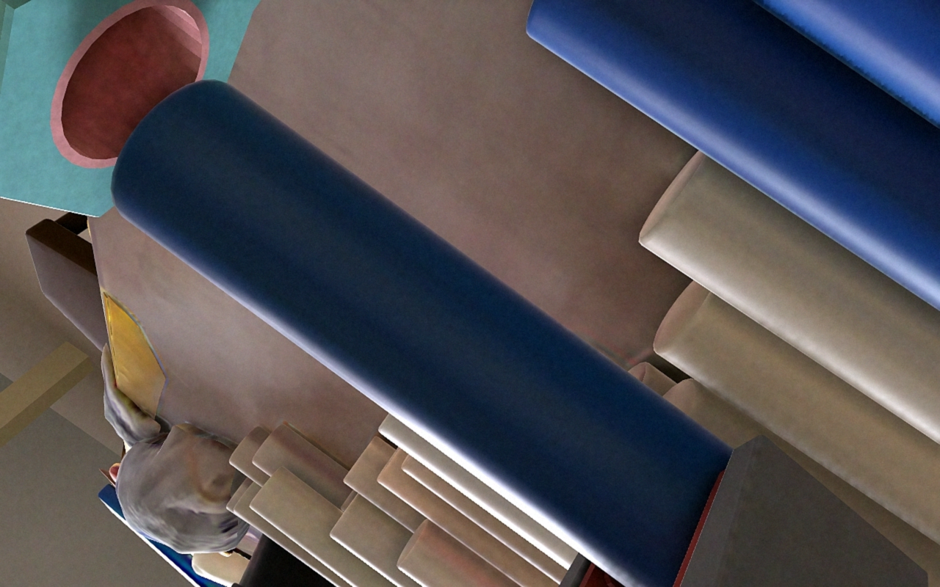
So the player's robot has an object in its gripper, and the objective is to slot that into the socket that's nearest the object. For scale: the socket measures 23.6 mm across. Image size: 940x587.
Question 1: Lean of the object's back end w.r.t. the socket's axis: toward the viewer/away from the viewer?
Toward
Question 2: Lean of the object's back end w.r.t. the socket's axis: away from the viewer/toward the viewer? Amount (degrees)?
1.7 degrees toward
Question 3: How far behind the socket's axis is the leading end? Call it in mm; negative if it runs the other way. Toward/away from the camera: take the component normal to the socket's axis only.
1.6
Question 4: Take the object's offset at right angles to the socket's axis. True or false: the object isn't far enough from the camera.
False
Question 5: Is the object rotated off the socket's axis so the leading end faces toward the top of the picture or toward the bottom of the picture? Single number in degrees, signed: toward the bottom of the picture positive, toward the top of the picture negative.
0.2
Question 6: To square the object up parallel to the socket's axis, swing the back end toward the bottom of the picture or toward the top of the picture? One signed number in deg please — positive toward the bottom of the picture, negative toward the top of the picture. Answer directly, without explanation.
0.2
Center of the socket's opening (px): (138, 86)
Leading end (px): (176, 149)
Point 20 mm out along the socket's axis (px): (257, 174)
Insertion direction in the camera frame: [-0.81, -0.59, 0.00]
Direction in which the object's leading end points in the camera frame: [-0.81, -0.59, 0.03]
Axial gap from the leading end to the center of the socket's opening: 8.5 mm
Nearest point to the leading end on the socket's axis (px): (189, 123)
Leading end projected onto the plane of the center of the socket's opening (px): (126, 112)
